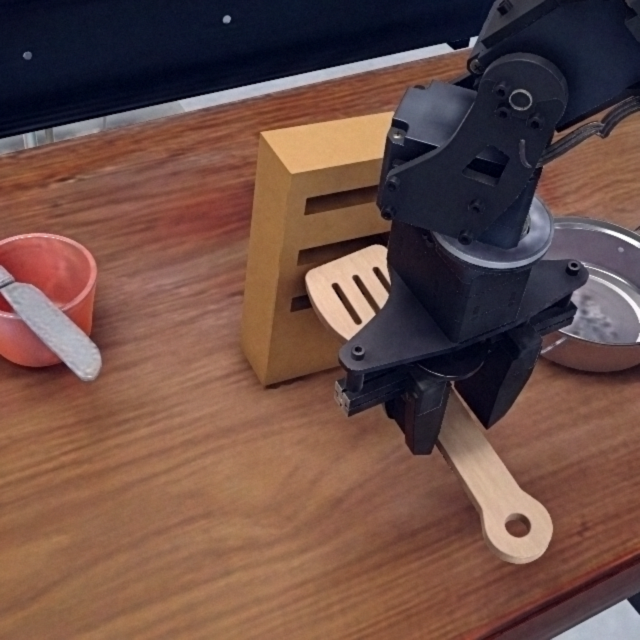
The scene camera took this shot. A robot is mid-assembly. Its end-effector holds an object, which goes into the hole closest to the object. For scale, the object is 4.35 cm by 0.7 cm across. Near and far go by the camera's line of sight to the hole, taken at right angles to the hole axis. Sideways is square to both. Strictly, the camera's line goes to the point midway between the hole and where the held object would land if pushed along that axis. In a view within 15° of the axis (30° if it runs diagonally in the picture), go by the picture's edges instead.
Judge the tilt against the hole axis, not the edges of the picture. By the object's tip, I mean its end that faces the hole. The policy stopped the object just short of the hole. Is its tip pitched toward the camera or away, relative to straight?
Its tip is pitched toward the camera.

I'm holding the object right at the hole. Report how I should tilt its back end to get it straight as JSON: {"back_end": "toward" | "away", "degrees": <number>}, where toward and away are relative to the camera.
{"back_end": "toward", "degrees": 7.1}

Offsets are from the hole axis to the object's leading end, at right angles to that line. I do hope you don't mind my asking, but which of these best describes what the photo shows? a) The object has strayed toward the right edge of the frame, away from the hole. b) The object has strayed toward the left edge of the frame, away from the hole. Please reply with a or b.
b

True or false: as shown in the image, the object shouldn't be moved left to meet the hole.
True

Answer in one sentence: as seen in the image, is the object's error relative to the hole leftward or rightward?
Its error is leftward.

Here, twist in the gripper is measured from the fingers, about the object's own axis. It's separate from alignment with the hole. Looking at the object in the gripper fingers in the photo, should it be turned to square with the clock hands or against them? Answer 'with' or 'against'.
with

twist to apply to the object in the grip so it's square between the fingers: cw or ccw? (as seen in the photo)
cw

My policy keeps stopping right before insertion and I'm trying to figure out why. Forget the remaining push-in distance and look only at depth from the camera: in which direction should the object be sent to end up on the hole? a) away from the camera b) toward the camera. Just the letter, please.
b

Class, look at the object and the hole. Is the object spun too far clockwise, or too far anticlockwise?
anticlockwise

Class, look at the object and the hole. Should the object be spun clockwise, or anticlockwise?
clockwise
